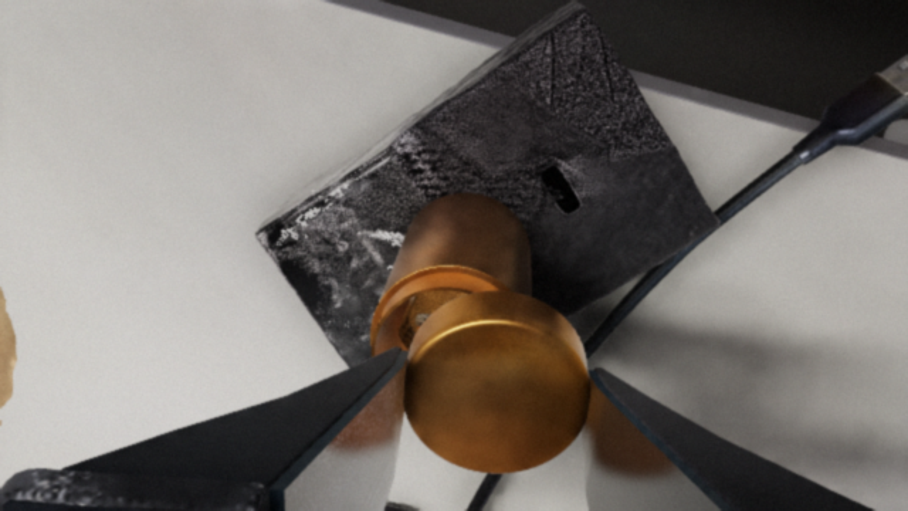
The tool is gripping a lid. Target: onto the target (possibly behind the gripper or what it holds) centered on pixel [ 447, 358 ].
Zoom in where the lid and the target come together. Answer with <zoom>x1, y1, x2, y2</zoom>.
<zoom>370, 91, 790, 511</zoom>
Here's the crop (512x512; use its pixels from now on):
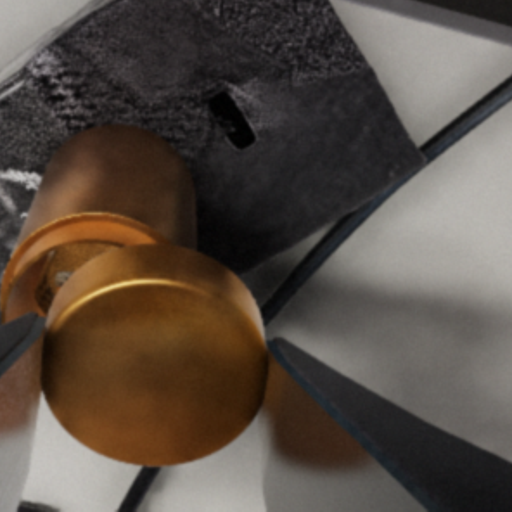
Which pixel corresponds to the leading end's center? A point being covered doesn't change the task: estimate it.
[153, 339]
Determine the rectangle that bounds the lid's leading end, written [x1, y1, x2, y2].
[46, 242, 263, 427]
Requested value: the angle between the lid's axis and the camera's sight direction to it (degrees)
33°
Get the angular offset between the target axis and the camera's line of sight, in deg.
28°
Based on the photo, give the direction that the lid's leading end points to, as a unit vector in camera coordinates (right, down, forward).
[0.06, -0.43, 0.90]
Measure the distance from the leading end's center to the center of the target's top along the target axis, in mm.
7.1 mm
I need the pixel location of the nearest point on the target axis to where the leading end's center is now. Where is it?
[90, 347]
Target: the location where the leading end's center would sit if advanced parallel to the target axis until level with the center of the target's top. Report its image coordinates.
[155, 318]
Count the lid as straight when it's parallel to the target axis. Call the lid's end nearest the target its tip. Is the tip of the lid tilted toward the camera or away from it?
toward
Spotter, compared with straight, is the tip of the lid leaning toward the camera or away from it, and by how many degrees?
Toward the camera, 4°
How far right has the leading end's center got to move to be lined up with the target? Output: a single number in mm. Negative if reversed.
-9.5
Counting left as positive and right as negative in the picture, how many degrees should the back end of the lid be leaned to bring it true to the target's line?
2°
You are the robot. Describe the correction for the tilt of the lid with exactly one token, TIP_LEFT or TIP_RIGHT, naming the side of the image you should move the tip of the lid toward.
TIP_RIGHT
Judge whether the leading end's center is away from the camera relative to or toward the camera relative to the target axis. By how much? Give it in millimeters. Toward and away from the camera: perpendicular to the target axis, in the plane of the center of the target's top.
toward, 2.8 mm
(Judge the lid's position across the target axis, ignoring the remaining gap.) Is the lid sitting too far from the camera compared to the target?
No
